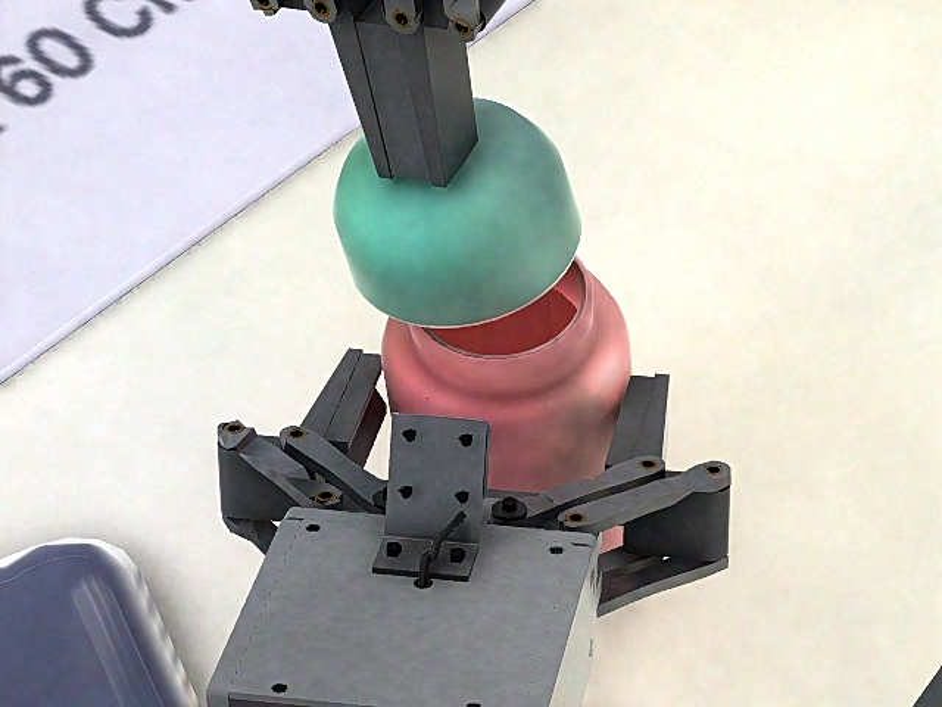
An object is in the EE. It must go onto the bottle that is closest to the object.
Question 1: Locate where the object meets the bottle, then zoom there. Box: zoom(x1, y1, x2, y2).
zoom(260, 0, 740, 480)
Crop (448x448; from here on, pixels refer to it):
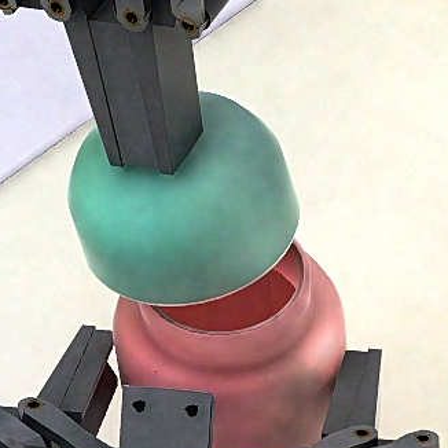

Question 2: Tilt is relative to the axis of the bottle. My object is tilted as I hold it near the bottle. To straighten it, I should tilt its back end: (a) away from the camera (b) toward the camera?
b

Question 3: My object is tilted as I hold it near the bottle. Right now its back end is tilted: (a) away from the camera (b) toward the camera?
a

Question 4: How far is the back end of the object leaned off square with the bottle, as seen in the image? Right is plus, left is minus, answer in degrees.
-8°

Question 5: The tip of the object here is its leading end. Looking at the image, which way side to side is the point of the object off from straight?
Right

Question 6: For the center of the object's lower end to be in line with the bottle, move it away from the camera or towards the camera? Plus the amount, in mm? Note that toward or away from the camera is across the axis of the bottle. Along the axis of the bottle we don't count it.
Towards, 14.7 mm

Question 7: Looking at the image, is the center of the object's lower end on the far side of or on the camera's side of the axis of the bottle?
Far side

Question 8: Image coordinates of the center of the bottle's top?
[222, 272]

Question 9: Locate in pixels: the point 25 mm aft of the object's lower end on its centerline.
[174, 175]

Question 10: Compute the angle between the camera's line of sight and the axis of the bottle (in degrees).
41 degrees

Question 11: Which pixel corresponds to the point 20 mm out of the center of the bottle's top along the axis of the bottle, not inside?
[217, 232]

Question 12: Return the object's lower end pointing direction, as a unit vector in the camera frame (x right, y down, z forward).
[0.23, 0.67, 0.70]

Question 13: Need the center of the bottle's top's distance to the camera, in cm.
99.7 cm

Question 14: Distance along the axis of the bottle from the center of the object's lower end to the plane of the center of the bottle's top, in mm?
6.2 mm

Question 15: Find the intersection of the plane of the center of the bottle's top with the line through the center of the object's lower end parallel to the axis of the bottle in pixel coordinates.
[193, 241]
